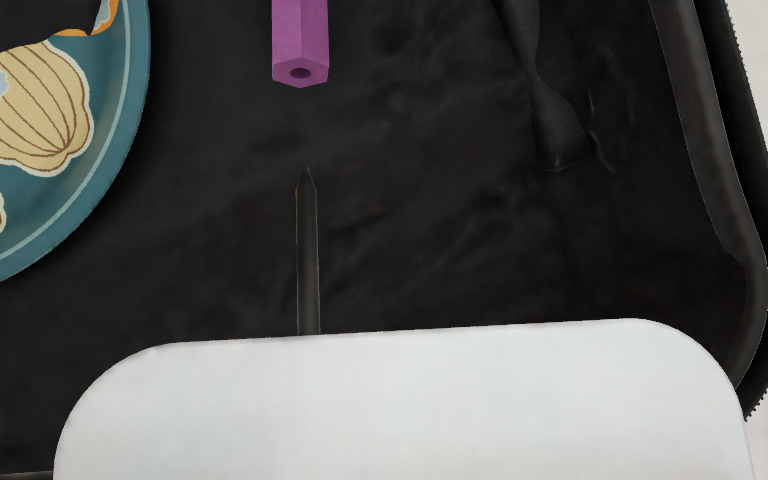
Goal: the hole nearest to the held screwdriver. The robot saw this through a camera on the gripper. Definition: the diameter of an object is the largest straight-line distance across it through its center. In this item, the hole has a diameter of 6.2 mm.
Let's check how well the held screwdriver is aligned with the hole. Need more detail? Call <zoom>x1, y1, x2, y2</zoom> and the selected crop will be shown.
<zoom>110, 0, 440, 330</zoom>
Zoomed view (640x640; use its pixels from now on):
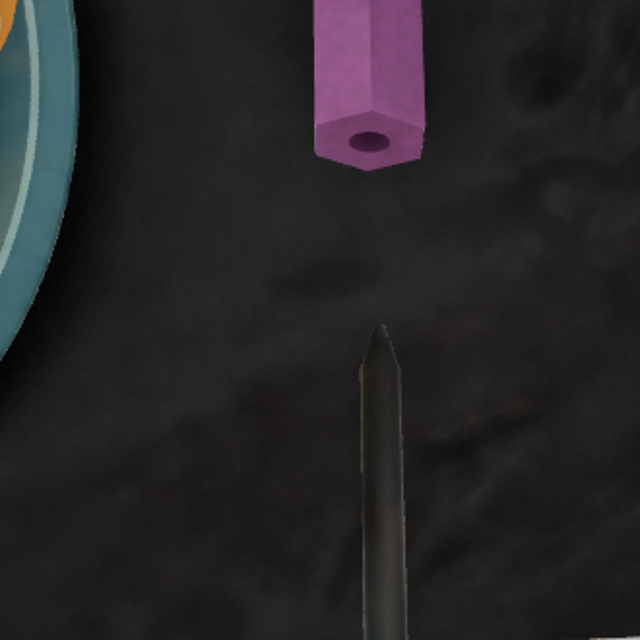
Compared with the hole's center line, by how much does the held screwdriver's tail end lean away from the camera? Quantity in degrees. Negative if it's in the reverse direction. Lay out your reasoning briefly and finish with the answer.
If it were straight, the held screwdriver would be seen about 69° from end-on
It's seen about 59° from end-on
Its tail end leans 69 - 59 = 10° towards the camera, so its leading end points away from the camera
Answer: -10
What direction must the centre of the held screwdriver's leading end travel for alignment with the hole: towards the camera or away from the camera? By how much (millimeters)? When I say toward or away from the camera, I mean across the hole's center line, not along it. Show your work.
Leading end at (379, 326), hole at (369, 142)
Gap along the axis ≈ 32.4 mm
Pushed straight in, it lands at (374, 114)
Its miss has a component of 27.7 px towards the camera
Scale that way ≈ 3.44 px/mm
Offset = 27.7 / 3.44 = 8.1 mm
Answer: away, 8.1 mm
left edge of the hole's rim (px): (348, 142)
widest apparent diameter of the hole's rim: 41 px
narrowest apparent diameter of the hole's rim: 20 px
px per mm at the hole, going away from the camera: 3.3
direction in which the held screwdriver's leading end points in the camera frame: [-0.07, -0.91, 0.42]
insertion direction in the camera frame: [-0.05, -0.97, 0.24]
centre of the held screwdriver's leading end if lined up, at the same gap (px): (373, 345)
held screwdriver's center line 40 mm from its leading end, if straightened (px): (385, 615)
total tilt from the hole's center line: 11 degrees
